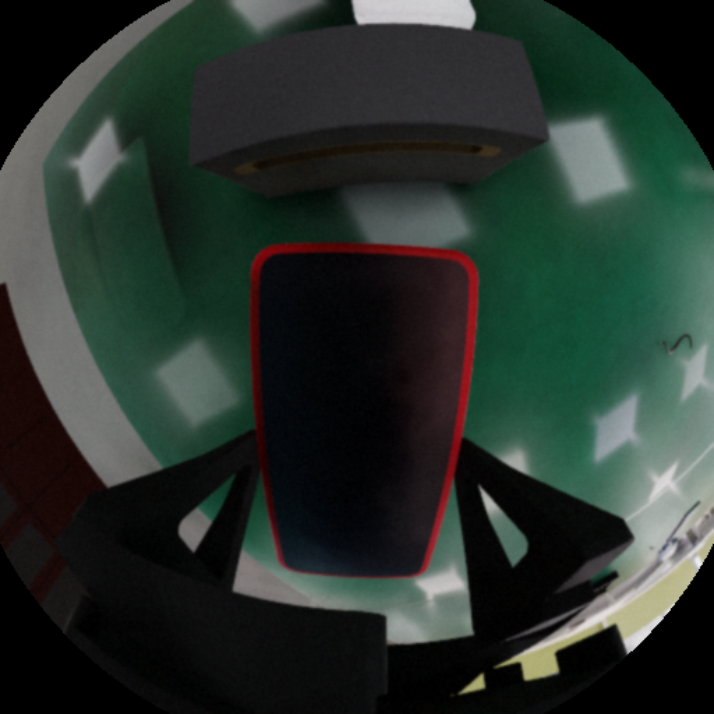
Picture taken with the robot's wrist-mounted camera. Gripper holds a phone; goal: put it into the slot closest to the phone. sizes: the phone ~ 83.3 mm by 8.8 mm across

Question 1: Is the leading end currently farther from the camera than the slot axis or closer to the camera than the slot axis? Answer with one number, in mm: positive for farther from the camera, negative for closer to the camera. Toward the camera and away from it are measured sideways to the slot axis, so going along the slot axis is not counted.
1.6
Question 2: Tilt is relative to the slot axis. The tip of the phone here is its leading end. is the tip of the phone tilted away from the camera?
yes
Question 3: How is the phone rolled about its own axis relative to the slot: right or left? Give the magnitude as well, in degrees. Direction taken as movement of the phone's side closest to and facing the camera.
2° right
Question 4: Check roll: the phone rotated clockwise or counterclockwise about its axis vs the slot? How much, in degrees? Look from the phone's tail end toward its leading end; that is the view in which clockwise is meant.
2° clockwise
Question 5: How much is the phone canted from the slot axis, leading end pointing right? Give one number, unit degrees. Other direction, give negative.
6
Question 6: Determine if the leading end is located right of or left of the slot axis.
left
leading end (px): (365, 244)
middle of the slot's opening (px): (366, 148)
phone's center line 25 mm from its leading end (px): (363, 313)
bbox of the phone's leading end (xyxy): [262, 243, 468, 254]
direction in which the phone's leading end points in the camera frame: [0.03, -0.98, -0.18]
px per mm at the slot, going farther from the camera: 1.0
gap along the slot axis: 36.2 mm
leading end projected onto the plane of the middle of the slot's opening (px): (357, 150)
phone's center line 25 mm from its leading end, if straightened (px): (370, 312)
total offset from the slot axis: 3.7 mm
